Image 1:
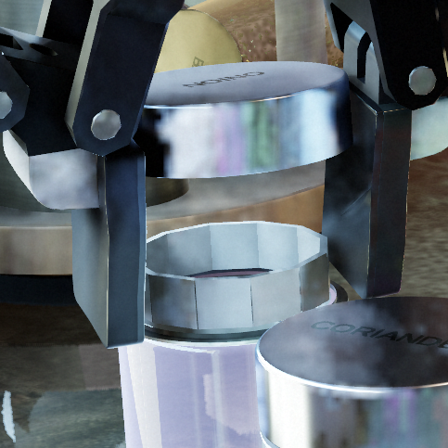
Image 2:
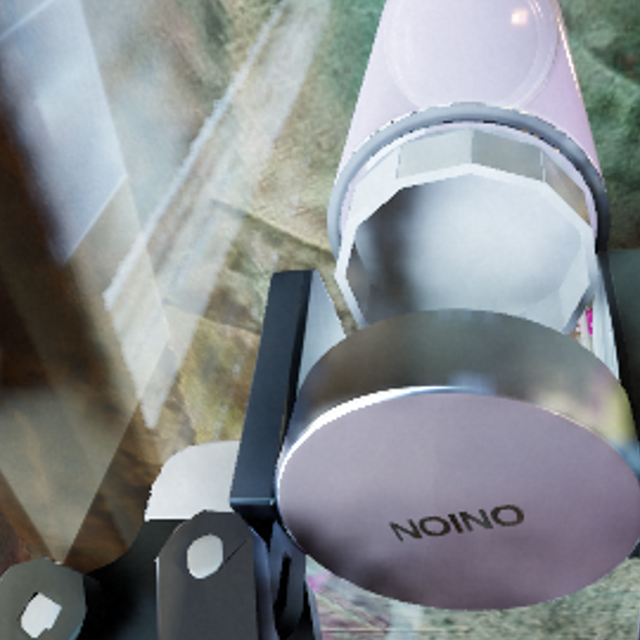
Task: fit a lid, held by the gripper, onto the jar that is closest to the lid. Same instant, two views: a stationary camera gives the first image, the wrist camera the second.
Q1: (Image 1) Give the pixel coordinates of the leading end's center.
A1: (231, 151)

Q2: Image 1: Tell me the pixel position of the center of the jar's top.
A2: (228, 249)

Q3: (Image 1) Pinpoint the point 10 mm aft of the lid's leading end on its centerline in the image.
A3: (226, 95)

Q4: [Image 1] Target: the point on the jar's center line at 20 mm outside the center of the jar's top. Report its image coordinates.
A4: (221, 143)

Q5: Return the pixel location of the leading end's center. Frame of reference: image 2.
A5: (460, 437)

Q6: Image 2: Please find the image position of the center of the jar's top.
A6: (466, 279)

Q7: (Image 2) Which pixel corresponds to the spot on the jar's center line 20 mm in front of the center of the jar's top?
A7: (464, 384)

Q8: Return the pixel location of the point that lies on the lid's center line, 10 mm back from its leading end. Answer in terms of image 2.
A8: (457, 501)

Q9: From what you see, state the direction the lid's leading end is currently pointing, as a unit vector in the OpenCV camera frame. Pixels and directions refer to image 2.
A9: [0.08, -0.64, 0.77]

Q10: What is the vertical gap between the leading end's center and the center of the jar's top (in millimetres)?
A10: 20.7

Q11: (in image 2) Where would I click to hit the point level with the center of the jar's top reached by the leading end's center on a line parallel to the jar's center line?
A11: (462, 327)

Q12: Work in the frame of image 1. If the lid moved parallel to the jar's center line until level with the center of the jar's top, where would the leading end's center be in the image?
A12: (238, 263)

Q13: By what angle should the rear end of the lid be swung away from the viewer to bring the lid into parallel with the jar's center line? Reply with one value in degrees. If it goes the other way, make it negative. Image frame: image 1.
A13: -3

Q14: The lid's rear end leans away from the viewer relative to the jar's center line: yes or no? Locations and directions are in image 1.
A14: Yes

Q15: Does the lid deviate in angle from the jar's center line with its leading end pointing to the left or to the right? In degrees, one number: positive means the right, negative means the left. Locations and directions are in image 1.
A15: 2

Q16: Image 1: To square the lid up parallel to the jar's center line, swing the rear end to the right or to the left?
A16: Right

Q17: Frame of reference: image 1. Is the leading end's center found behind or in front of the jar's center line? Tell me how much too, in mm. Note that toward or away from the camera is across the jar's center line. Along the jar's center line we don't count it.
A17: 9.2 mm in front

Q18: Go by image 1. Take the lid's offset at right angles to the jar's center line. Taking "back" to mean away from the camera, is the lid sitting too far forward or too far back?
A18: too far forward

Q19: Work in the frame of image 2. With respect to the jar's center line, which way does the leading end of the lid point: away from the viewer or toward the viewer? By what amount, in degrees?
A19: 3° away
